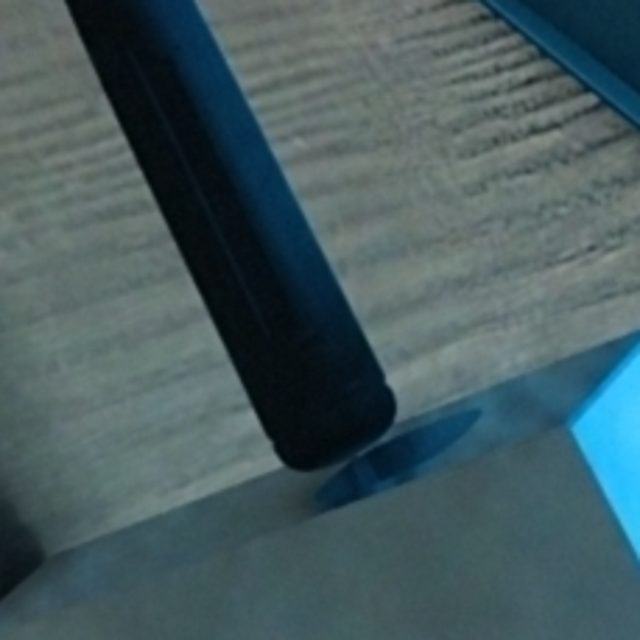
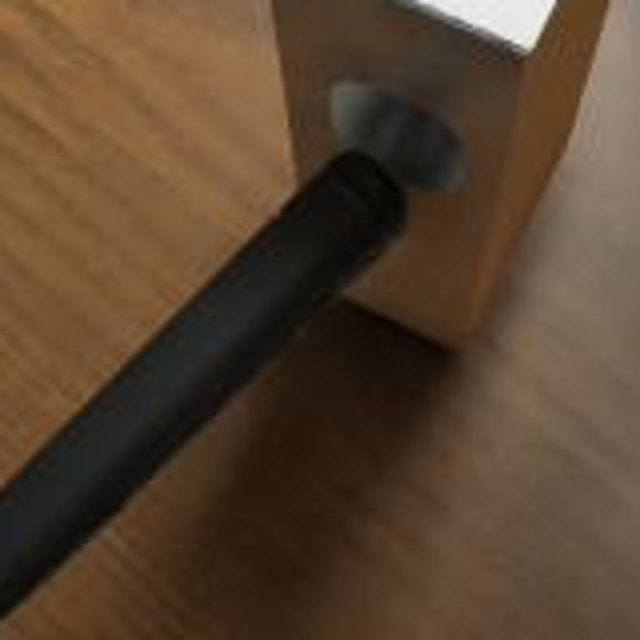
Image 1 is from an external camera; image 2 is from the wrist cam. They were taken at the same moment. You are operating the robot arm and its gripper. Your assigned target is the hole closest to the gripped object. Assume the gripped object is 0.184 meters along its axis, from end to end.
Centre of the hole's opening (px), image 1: (397, 455)
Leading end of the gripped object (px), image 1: (349, 455)
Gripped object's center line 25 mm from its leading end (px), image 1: (260, 272)
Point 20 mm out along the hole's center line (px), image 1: (318, 309)
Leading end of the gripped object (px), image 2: (389, 175)
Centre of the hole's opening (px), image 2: (396, 140)
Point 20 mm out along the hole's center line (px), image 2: (320, 276)
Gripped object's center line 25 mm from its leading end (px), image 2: (248, 315)
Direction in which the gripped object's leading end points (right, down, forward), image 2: [0.71, -0.70, -0.05]
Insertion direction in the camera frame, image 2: [0.49, -0.85, 0.20]
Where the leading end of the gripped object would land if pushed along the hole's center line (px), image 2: (397, 161)
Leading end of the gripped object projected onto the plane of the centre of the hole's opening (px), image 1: (358, 470)
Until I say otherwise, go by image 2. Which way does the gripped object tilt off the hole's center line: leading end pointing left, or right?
Right
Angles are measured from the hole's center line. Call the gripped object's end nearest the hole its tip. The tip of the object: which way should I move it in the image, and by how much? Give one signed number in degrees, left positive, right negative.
16°
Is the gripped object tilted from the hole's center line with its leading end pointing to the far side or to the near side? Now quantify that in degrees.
14° to the near side
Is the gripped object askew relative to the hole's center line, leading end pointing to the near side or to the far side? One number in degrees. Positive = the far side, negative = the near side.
-14
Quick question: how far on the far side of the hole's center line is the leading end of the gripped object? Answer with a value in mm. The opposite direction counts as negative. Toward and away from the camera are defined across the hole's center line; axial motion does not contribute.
5.8
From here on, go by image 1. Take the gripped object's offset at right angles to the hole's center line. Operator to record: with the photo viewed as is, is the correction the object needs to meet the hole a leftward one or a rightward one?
Rightward
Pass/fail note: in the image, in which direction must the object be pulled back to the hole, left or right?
Right
